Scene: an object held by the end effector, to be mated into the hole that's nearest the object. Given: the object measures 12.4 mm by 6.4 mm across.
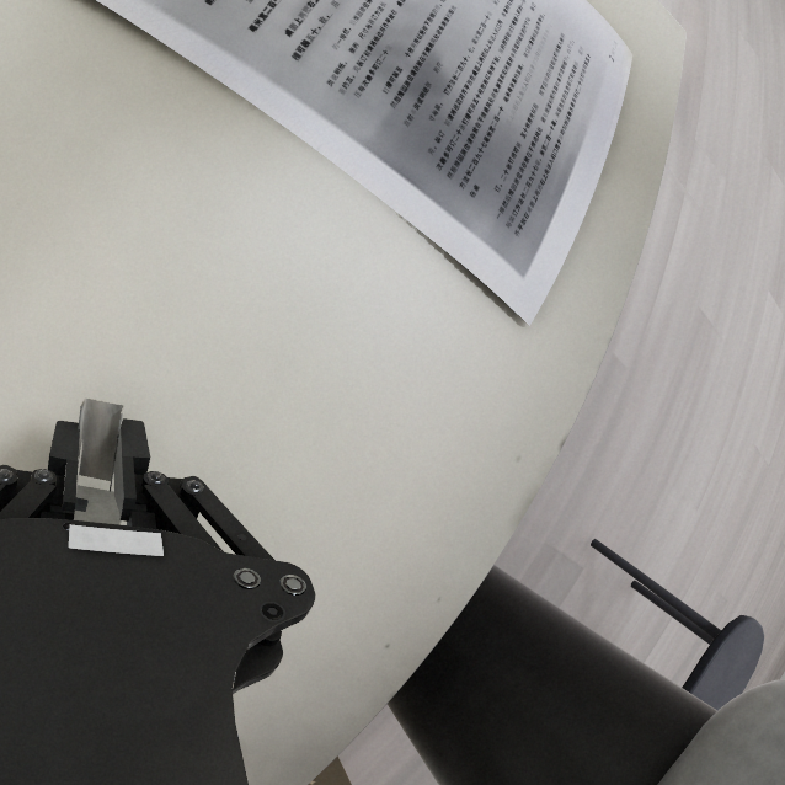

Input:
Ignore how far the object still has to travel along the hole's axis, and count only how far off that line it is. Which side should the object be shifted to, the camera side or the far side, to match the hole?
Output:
The far side, 1.2 mm.

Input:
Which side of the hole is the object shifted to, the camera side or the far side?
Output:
The camera side, 1.2 mm.

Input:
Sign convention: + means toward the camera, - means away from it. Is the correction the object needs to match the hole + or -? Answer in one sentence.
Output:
The correction is -.

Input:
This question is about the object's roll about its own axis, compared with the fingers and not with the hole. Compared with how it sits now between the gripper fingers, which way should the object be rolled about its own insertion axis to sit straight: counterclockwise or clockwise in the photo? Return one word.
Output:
counterclockwise

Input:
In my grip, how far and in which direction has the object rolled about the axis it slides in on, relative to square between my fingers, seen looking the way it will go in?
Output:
10° clockwise

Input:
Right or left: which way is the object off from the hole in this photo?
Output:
It's off to the right.
